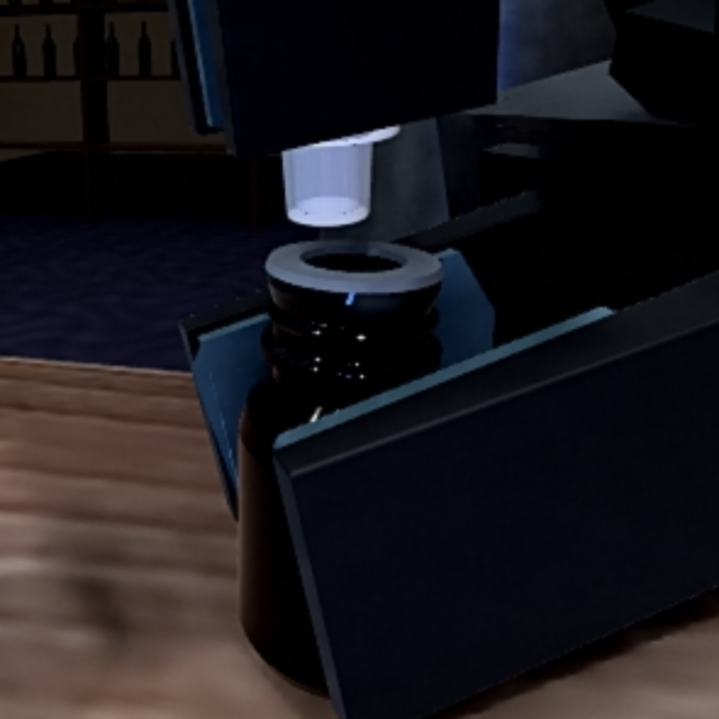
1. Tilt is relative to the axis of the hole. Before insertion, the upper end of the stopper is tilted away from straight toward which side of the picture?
Left

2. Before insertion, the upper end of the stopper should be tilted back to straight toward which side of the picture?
Right

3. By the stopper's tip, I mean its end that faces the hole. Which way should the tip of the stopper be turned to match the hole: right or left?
Left

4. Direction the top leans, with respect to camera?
Toward the camera.

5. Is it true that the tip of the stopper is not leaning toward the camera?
Yes

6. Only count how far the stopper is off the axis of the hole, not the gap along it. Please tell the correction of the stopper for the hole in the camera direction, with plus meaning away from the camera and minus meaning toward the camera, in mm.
-9.6 mm

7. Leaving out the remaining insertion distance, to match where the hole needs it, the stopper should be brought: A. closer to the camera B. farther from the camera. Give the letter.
A

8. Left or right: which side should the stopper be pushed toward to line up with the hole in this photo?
right

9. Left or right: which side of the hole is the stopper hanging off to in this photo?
left

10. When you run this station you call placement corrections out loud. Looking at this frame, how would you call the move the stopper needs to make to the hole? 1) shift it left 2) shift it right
2
